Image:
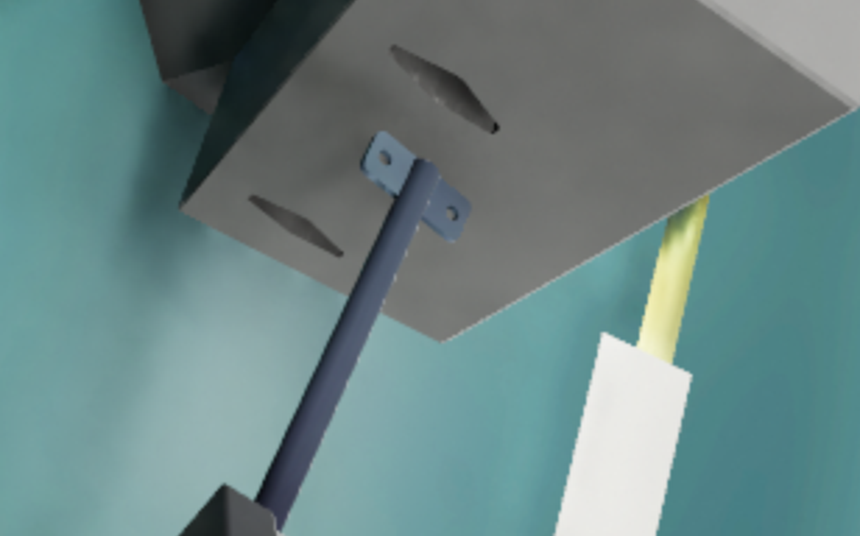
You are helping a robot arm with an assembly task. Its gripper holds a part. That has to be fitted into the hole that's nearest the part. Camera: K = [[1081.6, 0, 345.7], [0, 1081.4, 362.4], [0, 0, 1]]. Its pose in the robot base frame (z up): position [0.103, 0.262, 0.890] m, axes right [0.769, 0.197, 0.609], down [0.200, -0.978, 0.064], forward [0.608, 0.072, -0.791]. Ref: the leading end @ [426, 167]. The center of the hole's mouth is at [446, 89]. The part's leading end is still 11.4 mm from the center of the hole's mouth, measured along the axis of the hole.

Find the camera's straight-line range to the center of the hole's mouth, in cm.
16.2 cm

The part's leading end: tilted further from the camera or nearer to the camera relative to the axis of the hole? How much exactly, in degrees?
further, 1°

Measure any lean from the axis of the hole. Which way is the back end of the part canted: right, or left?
It's canted left.

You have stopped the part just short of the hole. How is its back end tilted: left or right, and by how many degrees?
Left, 8°

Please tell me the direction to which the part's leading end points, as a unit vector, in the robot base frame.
[0.39, 0.90, -0.18]

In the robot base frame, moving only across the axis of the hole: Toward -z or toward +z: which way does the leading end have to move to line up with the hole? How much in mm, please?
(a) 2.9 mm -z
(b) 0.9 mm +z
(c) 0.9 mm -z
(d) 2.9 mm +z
d

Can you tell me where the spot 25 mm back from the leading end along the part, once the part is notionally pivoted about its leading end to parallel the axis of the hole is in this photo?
[388, 314]

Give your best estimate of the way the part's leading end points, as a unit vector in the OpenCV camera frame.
[0.37, -0.82, 0.44]

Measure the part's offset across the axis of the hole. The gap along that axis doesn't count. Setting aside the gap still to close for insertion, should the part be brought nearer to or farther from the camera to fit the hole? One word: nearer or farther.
nearer

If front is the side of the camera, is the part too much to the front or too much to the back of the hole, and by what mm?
Too much to the back, 3.9 mm.

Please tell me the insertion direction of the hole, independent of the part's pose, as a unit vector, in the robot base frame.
[0.28, 0.92, -0.26]

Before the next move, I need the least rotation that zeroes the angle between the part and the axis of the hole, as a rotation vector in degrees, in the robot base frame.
[-4, 3, 6]
